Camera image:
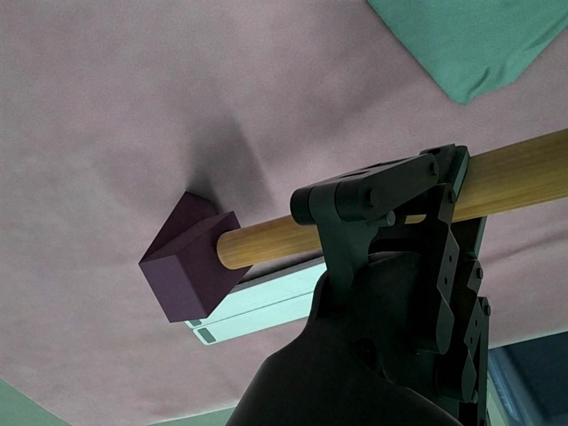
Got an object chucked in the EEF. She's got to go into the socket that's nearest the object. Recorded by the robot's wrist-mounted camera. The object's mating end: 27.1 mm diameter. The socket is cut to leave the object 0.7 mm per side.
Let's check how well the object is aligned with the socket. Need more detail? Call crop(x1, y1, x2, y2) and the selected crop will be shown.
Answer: crop(170, 150, 370, 350)
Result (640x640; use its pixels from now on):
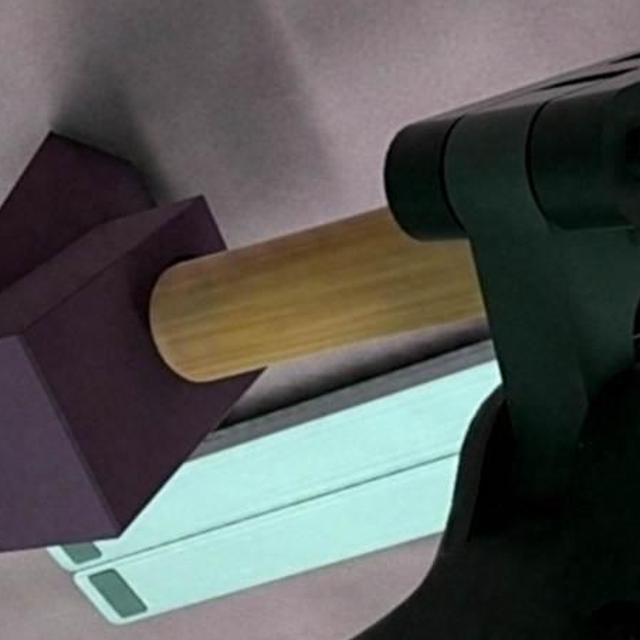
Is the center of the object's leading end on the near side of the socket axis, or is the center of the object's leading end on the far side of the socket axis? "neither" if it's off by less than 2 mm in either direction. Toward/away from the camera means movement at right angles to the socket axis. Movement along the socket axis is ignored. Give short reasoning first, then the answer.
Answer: Leading end at (188, 323), socket at (196, 312)
Gap along the axis ≈ 7.3 mm
Pushed straight in, it lands at (163, 329)
Its miss has a component of 36.6 px to the near side
Scale that way ≈ 2.66 px/mm
Offset = 36.6 / 2.66 = 13.8 mm
So: Near side
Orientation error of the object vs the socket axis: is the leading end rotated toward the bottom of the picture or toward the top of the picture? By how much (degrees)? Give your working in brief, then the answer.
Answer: Leading end at (188, 323)
50 mm back along its center line: (371, 275)
If it were straight, that would be at (379, 279)
The difference has a component of 5.6 px toward the top of the picture
At about 4.9 px/mm, that's 5.6 / 4.9 = 1.1 mm
Its rear end leans asin(1.1 / 50) = 1° that way, so its leading end points toward the bottom of the picture
So: Down, 1°
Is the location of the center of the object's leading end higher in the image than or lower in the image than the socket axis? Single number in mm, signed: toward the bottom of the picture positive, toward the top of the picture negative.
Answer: +2.1
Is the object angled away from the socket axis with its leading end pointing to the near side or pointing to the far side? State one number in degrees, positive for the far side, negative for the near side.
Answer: +3
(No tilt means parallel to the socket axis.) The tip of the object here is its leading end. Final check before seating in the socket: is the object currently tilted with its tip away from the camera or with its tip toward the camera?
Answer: It is tilted with its tip 3° away from the camera.
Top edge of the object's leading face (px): (174, 265)
